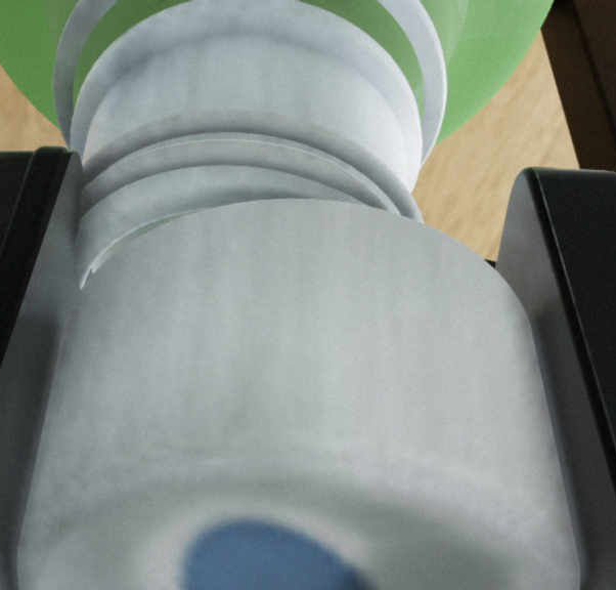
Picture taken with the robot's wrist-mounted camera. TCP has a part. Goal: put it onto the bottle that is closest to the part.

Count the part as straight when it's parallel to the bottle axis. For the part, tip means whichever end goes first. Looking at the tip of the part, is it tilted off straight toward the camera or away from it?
Away
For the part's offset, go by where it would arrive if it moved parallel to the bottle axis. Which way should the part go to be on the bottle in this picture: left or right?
left
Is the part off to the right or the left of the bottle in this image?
The right
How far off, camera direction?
2.0 mm too close to the camera.
